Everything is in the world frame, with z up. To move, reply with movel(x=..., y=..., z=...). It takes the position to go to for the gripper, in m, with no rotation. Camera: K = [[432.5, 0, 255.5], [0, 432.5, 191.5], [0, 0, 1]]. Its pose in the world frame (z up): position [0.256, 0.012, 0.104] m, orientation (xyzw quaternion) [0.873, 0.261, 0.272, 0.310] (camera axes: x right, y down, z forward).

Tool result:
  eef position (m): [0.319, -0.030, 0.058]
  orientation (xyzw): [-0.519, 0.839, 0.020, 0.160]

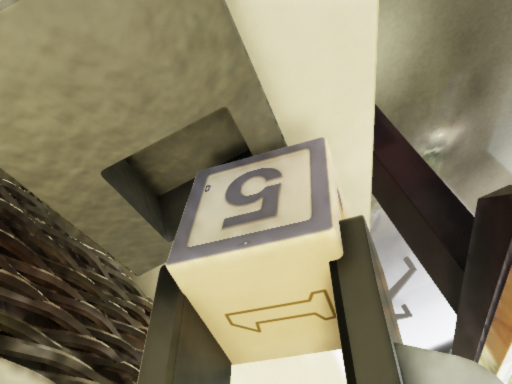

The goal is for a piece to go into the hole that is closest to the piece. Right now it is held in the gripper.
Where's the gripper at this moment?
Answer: [0.319, -0.030, 0.058]
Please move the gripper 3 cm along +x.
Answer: movel(x=0.349, y=-0.030, z=0.058)
